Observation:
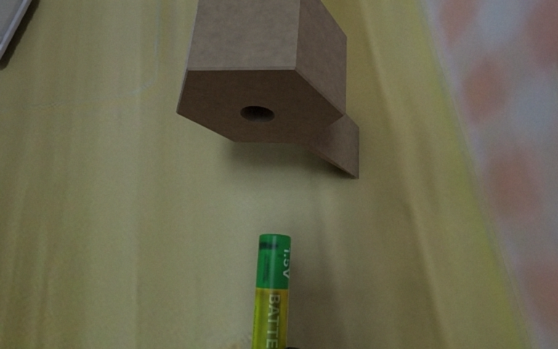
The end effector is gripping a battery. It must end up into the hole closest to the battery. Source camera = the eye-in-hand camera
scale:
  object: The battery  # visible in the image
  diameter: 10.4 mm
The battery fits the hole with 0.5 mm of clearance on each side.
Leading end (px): (275, 235)
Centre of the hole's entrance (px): (257, 114)
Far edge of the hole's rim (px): (257, 122)
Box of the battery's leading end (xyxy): [259, 233, 291, 237]
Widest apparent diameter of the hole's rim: 35 px
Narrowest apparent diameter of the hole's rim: 16 px
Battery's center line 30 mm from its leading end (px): (269, 338)
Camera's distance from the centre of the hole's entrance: 10.4 cm
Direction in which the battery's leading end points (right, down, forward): [0.05, -0.95, 0.30]
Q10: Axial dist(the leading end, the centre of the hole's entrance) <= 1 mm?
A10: No
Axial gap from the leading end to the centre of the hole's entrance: 0.037 m
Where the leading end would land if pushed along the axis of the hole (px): (283, 129)
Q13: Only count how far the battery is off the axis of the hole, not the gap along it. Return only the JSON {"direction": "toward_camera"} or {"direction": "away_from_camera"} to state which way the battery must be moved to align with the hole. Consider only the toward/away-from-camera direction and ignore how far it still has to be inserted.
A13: {"direction": "toward_camera"}
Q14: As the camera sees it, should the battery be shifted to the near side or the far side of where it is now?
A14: the near side
